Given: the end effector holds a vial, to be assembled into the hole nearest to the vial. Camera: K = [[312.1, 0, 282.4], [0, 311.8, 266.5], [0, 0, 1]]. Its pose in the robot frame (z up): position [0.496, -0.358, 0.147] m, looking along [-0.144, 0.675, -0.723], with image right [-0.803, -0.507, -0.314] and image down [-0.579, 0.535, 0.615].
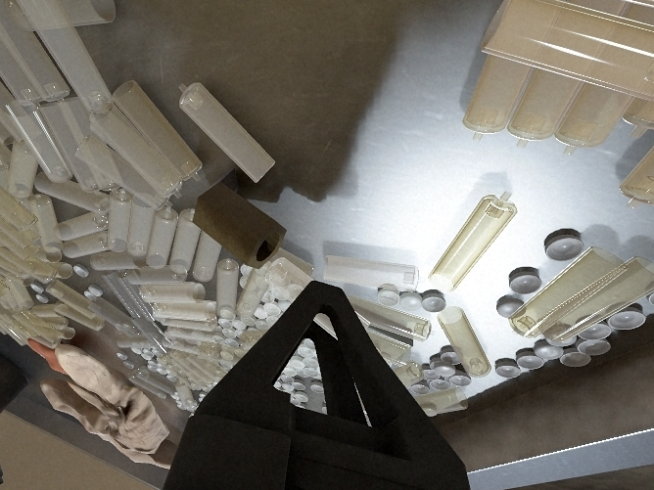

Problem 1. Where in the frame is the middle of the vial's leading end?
[266, 262]
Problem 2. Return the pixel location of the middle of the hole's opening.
[268, 247]
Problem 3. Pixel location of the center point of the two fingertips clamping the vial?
[319, 297]
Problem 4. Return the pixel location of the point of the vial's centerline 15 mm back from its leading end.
[290, 281]
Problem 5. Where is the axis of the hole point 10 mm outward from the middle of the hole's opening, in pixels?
[283, 259]
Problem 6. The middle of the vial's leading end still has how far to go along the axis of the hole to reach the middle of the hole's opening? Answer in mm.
4.9 mm
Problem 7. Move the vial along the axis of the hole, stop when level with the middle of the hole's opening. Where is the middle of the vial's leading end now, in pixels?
[258, 257]
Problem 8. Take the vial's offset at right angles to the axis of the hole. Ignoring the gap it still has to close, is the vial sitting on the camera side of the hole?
Yes
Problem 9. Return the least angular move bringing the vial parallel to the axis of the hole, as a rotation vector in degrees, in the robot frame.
[0, 0, 0]
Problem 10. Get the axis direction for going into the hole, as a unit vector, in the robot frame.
[0.89, 0.29, -0.35]
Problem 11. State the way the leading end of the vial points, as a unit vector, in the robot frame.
[0.89, 0.28, -0.35]
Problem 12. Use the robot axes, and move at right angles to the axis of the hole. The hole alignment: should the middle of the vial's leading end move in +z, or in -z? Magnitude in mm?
5.7 mm -z
